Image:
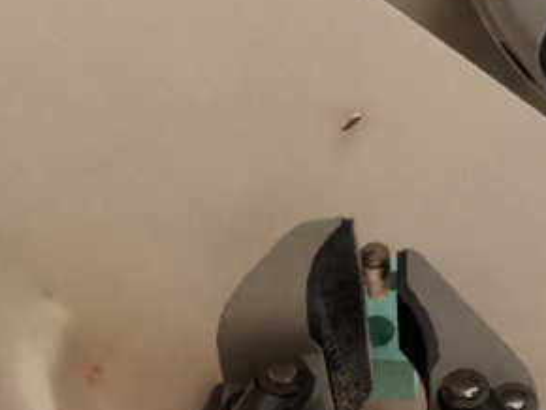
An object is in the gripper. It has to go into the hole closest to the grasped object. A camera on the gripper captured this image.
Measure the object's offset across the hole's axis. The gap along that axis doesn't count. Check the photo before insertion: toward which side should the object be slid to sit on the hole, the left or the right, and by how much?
The left, 2 mm
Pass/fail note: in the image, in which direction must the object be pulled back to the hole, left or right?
Left
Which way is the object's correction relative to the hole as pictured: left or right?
Left
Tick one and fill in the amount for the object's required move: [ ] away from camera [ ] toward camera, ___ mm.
Away from camera, 3 mm
